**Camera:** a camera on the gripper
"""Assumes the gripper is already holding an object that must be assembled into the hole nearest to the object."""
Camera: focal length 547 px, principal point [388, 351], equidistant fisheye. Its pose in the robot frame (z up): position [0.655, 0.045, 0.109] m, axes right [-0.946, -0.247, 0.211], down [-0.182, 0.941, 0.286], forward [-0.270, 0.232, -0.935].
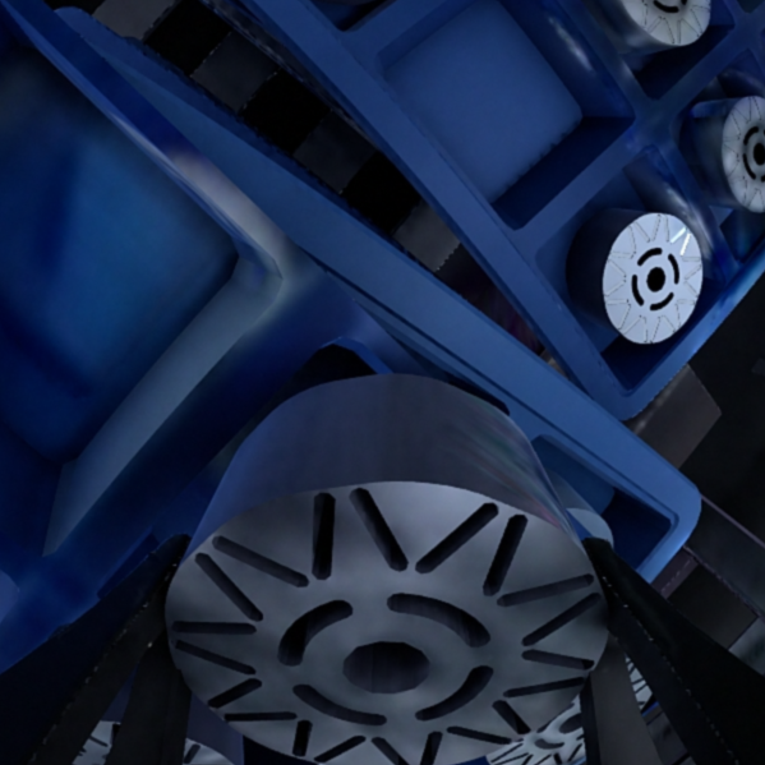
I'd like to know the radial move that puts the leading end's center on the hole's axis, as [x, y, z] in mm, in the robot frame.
[-1.9, 29.7, 0.0]
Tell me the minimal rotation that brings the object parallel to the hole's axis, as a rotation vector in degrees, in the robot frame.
[4, -11, 0]
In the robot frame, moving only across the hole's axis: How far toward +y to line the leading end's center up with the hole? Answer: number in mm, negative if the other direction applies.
29.7
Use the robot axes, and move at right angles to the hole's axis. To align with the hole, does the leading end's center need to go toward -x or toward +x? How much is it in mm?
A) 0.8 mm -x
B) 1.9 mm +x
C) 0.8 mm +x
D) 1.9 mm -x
D
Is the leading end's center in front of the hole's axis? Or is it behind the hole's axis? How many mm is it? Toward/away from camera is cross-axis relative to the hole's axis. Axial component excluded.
in front, 27.4 mm
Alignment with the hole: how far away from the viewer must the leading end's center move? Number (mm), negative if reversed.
27.4
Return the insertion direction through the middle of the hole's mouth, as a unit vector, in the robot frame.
[0.00, 0.00, -1.00]
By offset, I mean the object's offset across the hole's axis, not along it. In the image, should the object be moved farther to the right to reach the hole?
No
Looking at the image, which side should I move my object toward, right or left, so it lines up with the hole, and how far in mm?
Left, 11.5 mm
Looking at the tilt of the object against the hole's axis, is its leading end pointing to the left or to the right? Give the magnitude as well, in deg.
right, 12°
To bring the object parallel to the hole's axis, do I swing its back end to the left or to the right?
right
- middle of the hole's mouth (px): [356, 592]
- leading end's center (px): [386, 529]
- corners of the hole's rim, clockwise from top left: [343, 323], [593, 559], [366, 736], [86, 594]
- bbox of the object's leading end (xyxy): [224, 374, 550, 639]
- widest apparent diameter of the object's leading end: 326 px
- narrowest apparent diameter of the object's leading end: 264 px
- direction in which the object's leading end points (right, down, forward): [0.00, -0.30, 0.95]
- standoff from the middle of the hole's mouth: 12.3 mm
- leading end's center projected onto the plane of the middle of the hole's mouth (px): [375, 500]
